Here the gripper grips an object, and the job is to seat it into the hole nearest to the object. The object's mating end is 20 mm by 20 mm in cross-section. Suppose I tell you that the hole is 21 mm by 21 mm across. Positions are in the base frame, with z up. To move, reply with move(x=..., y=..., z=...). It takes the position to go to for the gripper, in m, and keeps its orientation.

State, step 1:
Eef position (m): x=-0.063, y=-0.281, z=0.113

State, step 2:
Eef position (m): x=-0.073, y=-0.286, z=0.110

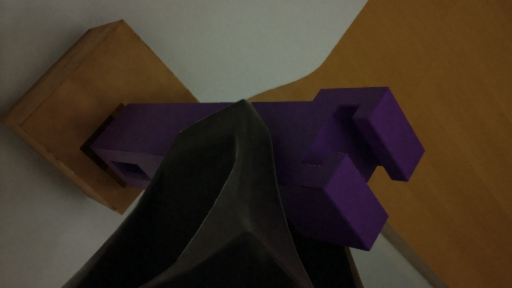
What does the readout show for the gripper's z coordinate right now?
0.110 m
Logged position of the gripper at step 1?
x=-0.063, y=-0.281, z=0.113
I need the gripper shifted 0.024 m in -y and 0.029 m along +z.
move(x=-0.073, y=-0.310, z=0.139)
